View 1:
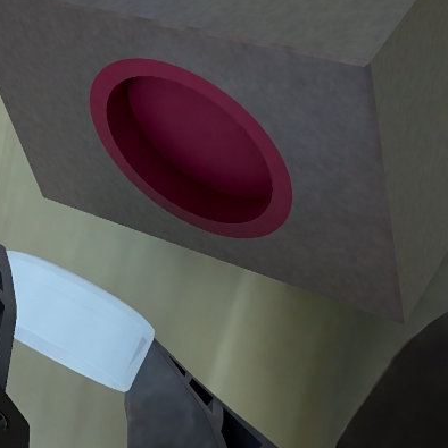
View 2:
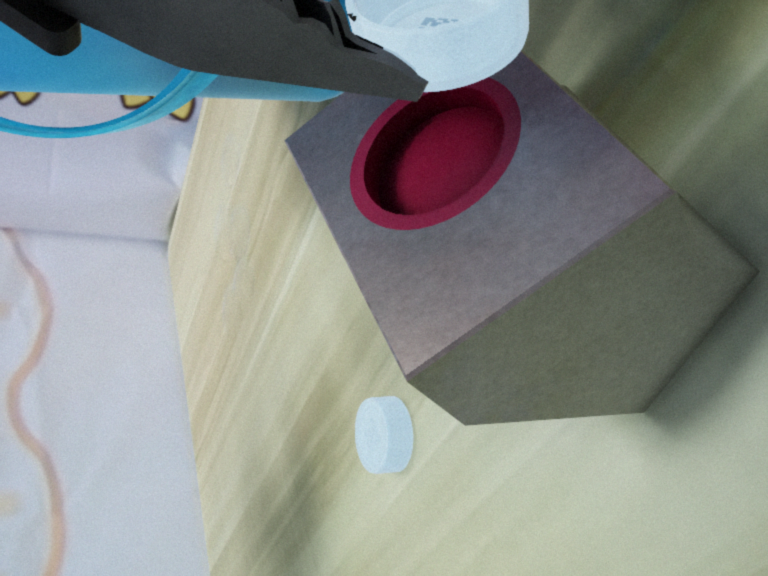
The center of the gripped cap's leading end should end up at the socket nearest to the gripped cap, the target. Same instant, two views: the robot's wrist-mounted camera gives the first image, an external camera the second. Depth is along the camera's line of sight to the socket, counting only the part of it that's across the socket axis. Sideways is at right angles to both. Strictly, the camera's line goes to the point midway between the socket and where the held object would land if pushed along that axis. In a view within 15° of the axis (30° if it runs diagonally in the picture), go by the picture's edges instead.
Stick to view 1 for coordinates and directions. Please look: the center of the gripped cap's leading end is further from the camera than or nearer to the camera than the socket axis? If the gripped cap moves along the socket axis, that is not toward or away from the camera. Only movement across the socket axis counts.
Further
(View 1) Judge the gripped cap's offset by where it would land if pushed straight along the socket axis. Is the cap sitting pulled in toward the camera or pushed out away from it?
Pushed out away from the camera, 16.3 mm.
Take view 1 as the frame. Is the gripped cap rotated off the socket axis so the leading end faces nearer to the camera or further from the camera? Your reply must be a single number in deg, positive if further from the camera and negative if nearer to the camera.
-15
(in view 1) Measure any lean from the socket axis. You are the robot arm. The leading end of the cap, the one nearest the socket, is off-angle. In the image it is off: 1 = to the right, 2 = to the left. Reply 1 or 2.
2
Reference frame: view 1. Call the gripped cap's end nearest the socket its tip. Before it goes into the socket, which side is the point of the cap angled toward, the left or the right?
It's angled toward the left.
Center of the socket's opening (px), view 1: (185, 152)
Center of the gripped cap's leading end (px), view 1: (79, 289)
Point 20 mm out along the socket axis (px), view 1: (125, 225)
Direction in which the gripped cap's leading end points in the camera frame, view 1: [0.47, -0.84, 0.27]
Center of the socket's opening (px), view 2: (430, 148)
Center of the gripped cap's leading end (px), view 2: (443, 43)
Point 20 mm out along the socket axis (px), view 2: (389, 92)
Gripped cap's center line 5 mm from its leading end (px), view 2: (439, 19)
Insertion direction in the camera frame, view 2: [0.48, 0.45, 0.75]
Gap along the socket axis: 28.0 mm
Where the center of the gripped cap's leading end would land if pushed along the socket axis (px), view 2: (496, 134)
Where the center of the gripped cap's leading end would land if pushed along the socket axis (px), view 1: (161, 189)
